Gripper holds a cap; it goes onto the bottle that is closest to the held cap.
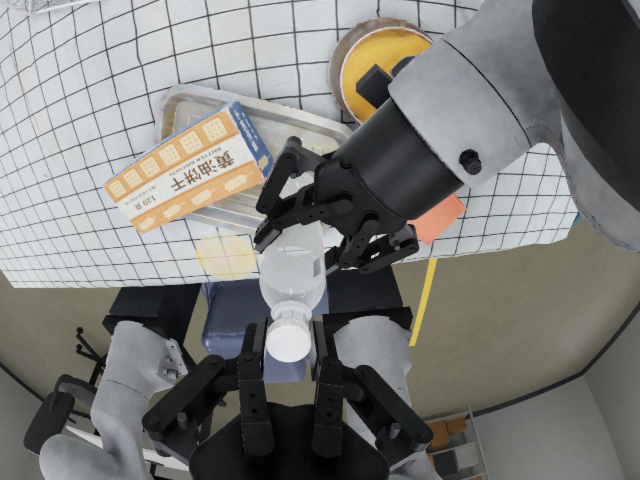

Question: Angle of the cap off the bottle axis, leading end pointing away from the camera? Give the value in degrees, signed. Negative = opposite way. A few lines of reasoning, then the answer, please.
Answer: Leading end at (288, 335)
10 mm back along its center line: (288, 343)
If it were straight, that would be at (288, 347)
The difference has a component of 3.2 px nearer to the camera
At about 0.81 px/mm, that's 3.2 / 0.81 = 4.0 mm
Its rear end leans asin(4.0 / 10) = 24° that way, so its leading end points further from the camera
Answer: +24
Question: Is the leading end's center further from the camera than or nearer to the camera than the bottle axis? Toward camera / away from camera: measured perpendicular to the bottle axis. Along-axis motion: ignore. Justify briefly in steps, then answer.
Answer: Leading end at (288, 335), bottle at (292, 327)
Gap along the axis ≈ 11.9 mm
Pushed straight on, it lands at (289, 321)
Its miss has a component of 5.8 px nearer to the camera
Scale that way ≈ 0.82 px/mm
Offset = 5.8 / 0.82 = 7.1 mm
Answer: nearer
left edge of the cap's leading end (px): (266, 334)
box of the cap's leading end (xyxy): [267, 317, 310, 352]
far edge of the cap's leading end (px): (288, 353)
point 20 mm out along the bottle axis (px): (291, 351)
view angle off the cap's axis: 32 degrees
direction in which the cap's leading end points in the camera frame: [-0.09, -0.24, 0.97]
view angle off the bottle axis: 54 degrees
